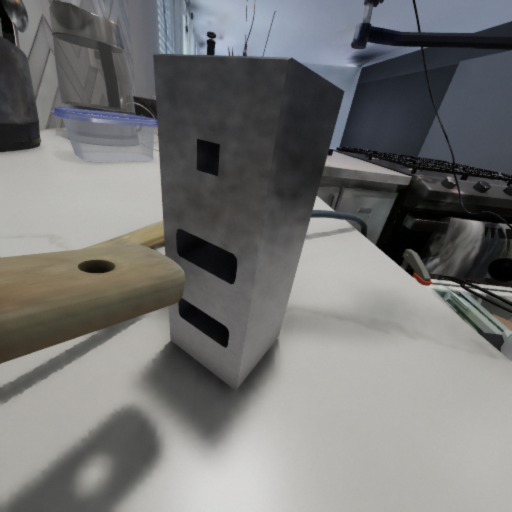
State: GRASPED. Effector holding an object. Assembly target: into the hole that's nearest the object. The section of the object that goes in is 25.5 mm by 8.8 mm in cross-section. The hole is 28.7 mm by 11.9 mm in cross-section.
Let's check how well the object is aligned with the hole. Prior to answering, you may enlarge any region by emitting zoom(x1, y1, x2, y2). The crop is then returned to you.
zoom(0, 110, 300, 410)
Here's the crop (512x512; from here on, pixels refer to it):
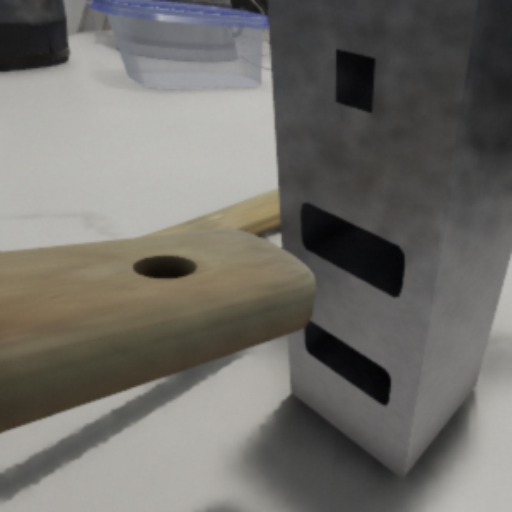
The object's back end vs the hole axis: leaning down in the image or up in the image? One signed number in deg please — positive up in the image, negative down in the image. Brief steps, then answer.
Leading end at (285, 269)
20 mm back along its center line: (159, 295)
If it were straight, that would be at (166, 324)
The difference has a component of 29.3 px up in the image
At about 7.31 px/mm, that's 29.3 / 7.31 = 4.0 mm
Its back end leans asin(4.0 / 20) = 12° that way, so its leading end points down in the image
Answer: +12
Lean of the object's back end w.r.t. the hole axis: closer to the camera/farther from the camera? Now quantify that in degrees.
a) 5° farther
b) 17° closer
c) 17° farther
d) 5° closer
d
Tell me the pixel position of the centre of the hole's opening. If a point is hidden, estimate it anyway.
(348, 248)
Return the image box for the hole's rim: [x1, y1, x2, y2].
[300, 198, 406, 301]
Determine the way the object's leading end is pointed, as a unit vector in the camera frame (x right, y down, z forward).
[0.56, -0.14, 0.82]
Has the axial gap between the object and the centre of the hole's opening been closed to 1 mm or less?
No
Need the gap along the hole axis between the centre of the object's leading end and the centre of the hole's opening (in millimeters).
14.8
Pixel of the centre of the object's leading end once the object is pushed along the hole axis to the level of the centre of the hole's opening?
(345, 241)
